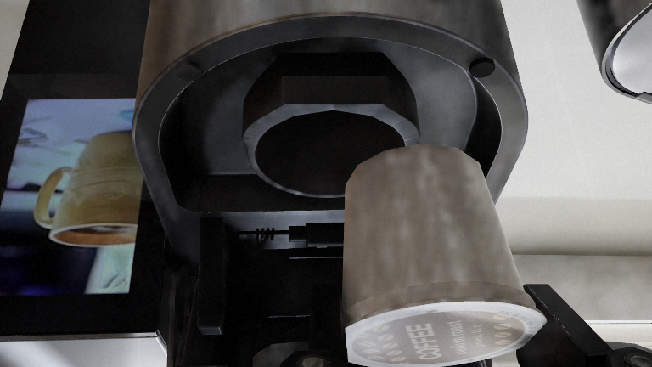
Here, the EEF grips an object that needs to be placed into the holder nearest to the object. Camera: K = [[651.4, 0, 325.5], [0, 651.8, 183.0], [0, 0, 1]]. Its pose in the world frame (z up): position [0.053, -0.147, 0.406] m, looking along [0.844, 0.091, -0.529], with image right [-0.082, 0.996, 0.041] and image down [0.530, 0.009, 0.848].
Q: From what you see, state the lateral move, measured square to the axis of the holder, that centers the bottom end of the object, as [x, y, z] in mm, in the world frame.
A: [17.5, -20.1, 0.0]

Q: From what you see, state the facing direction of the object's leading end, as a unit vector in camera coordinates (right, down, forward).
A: [-0.07, -0.86, 0.50]

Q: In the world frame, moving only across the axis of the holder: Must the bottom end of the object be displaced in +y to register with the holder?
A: no

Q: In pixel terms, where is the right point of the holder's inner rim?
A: [405, 148]

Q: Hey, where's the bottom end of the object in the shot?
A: [413, 179]

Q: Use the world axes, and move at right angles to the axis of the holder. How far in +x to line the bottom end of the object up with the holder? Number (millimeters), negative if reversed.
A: 17.5

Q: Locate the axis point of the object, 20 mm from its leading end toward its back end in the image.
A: [423, 247]

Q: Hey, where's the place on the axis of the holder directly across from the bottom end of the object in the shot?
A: [333, 211]

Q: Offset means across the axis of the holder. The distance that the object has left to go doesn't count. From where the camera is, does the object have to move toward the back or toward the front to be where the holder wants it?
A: back

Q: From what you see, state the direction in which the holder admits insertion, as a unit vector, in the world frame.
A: [0.00, 0.00, -1.00]

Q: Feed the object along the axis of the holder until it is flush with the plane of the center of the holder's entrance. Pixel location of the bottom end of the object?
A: [405, 121]

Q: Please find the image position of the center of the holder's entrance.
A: [330, 155]
